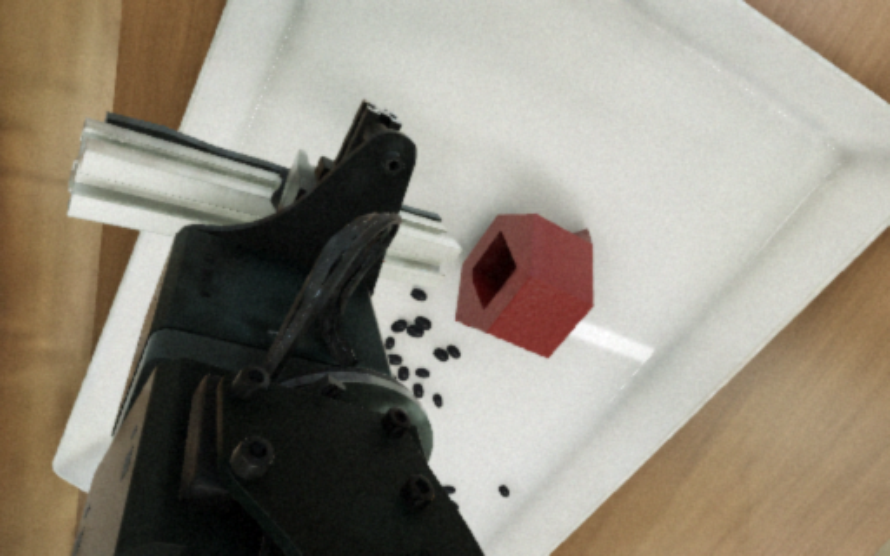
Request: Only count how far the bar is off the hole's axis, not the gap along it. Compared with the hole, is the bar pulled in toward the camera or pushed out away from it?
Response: Pushed out

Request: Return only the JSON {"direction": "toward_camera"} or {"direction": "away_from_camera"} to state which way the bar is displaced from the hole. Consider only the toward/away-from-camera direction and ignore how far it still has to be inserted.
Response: {"direction": "away_from_camera"}

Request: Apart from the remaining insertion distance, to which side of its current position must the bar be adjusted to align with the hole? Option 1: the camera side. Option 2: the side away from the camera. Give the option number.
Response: 1

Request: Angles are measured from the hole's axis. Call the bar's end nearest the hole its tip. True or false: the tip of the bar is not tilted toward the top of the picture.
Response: False

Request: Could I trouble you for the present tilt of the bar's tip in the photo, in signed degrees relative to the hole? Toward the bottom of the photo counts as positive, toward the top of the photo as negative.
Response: -9°

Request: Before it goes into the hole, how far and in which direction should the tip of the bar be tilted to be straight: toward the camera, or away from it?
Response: 16° toward the camera

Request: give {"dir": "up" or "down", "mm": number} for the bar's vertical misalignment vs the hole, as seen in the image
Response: {"dir": "down", "mm": 2.8}

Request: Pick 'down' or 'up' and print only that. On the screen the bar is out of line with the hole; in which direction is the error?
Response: down

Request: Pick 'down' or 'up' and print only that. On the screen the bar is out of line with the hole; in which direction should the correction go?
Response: up
